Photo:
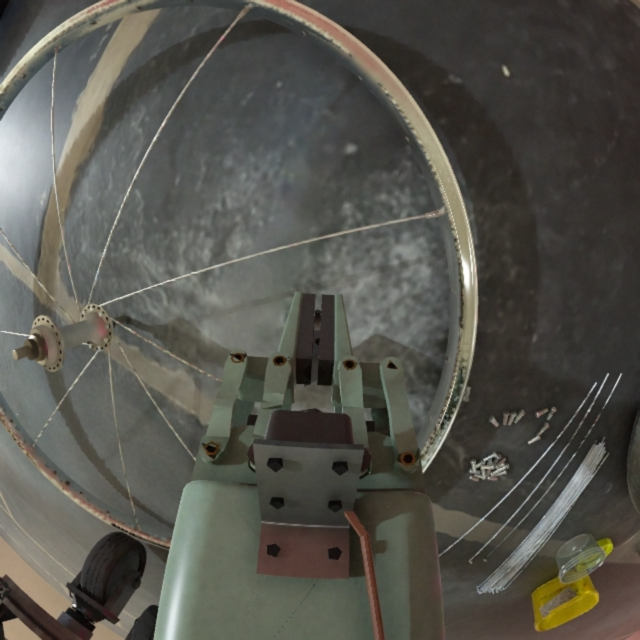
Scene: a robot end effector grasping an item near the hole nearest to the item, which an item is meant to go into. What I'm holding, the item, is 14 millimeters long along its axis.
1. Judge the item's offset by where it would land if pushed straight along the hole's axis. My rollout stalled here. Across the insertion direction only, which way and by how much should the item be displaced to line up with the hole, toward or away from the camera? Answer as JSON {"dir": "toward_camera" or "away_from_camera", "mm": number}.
{"dir": "away_from_camera", "mm": 4.2}
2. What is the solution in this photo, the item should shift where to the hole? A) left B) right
B
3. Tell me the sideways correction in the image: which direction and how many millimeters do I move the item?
Right, 2.8 mm
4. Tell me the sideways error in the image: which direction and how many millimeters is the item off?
Left, 2.8 mm
